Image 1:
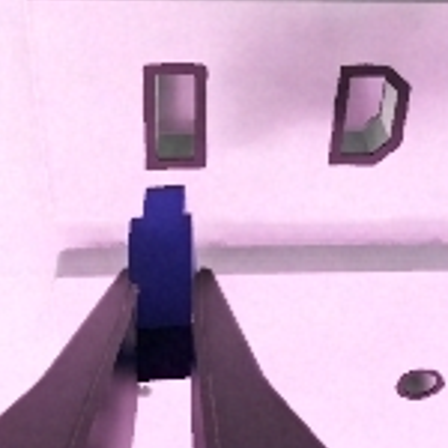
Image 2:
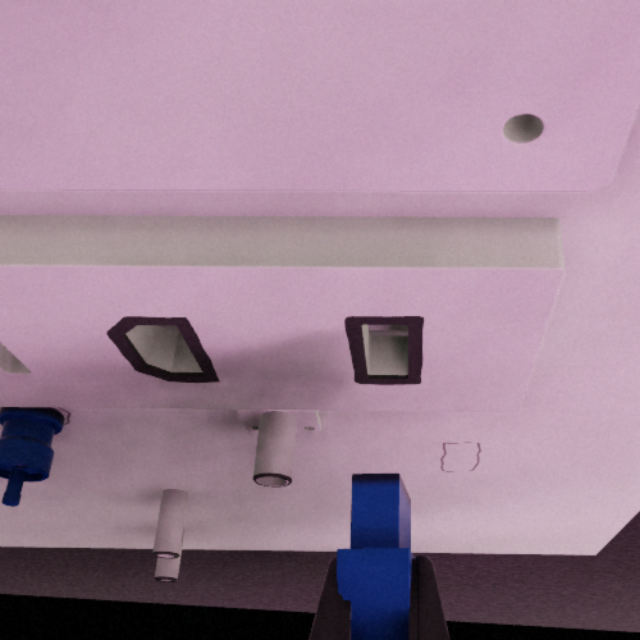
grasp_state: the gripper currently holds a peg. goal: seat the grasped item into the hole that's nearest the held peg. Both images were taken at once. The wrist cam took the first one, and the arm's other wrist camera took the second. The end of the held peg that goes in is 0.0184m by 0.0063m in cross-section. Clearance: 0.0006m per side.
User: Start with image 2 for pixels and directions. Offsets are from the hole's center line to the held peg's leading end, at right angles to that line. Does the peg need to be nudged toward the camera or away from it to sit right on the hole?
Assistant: Away from it

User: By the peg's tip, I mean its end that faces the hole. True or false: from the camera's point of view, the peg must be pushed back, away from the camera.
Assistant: True

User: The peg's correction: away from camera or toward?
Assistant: Away from the camera.

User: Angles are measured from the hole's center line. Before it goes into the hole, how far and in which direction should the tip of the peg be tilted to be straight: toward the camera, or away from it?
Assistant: 5° away from the camera

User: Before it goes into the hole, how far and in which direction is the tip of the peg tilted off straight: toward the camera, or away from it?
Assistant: 5° toward the camera
